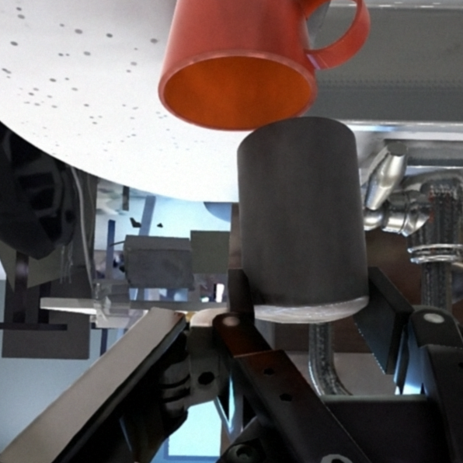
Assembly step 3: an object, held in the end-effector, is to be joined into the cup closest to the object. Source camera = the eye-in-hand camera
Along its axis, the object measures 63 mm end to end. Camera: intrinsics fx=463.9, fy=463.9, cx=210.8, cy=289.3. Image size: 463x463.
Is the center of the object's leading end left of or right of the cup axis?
Right

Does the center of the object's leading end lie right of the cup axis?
Yes

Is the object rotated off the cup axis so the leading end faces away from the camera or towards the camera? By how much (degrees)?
Away, 7°

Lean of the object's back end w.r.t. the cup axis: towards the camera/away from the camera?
Towards

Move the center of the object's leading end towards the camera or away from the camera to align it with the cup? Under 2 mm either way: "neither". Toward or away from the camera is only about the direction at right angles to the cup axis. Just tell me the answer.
Towards
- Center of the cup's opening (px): (236, 99)
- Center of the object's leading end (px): (294, 148)
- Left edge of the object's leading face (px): (236, 153)
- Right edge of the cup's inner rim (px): (311, 97)
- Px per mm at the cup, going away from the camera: 1.3
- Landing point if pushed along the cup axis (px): (295, 102)
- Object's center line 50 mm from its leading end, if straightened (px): (293, 283)
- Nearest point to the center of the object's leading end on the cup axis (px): (235, 146)
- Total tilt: 8°
